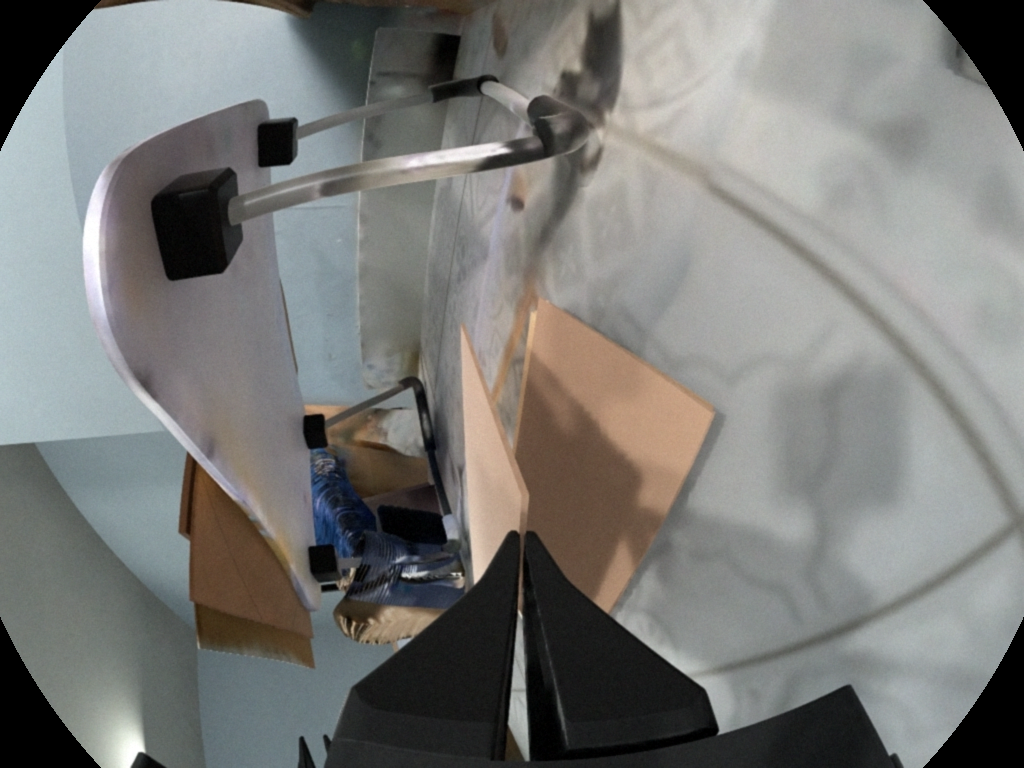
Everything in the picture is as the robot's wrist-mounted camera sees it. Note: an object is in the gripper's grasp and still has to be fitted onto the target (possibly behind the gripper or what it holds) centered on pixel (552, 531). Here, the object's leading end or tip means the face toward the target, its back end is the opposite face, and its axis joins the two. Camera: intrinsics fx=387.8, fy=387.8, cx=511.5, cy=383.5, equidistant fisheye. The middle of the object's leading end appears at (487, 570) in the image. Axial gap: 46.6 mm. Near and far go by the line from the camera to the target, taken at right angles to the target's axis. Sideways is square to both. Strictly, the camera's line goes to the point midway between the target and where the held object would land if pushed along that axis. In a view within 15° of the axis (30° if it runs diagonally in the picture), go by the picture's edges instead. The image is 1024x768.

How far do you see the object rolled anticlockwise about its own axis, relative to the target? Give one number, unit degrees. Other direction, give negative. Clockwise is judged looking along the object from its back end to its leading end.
1

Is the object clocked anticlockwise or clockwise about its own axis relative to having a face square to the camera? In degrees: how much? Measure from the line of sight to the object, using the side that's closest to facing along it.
33 degrees anticlockwise

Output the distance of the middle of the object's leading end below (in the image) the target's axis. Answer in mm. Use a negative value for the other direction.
14

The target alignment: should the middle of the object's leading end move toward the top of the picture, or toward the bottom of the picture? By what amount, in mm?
14 mm up

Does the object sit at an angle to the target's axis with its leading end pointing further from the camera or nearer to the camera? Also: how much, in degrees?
9 degrees nearer

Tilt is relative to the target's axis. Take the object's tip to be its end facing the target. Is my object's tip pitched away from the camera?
No.

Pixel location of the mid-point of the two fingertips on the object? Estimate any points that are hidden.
(521, 546)

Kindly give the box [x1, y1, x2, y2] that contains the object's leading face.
[464, 317, 529, 718]

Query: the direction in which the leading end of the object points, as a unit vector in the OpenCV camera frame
[0.97, -0.08, 0.21]

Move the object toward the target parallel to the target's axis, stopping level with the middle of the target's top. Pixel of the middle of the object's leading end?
(555, 551)

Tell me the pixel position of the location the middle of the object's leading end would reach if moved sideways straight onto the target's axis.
(484, 548)

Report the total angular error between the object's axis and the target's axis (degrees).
10
